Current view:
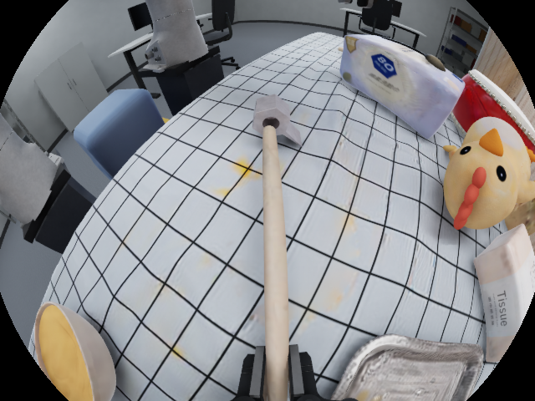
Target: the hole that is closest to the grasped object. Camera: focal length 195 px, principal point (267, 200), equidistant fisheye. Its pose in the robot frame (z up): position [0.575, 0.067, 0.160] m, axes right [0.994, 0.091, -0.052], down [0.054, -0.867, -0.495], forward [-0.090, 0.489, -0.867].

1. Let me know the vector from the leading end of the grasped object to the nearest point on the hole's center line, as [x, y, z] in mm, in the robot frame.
[1.7, 0.1, -4.1]
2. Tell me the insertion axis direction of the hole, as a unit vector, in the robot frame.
[-0.09, 1.00, 0.00]
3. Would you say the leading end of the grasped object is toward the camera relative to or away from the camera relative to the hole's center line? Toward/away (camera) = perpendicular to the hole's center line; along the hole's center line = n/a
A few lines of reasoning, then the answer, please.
Leading end at (269, 129), hole at (271, 123)
Gap along the axis ≈ 14.5 mm
Pushed straight in, it lands at (269, 120)
Its miss has a component of 3.1 px toward the camera
Scale that way ≈ 0.77 px/mm
Offset = 3.1 / 0.77 = 4.0 mm
Answer: Toward
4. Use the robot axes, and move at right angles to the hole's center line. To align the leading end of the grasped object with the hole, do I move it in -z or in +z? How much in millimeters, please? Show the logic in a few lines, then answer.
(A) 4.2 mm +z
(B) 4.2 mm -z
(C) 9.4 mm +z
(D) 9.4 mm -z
Move right ≈ 1.8 mm, along [1.00, 0.09, -0.03]
Move away from the camera ≈ 4.1 mm, along [-0.03, 0.00, -1.00]
z: 1.8 × -0.03 + 4.1 × -1.0 = -4.2 mm
Answer: B
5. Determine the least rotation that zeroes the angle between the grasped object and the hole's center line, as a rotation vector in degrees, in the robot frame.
[0, 0, -1]
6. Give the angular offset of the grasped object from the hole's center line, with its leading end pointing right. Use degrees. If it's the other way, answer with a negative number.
-1
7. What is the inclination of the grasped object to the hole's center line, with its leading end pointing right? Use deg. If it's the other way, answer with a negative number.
-1
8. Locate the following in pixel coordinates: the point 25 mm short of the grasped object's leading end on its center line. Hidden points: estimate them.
(269, 147)
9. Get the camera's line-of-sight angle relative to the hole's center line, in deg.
38
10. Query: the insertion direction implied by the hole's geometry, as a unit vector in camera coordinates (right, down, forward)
[0.00, -0.87, 0.50]
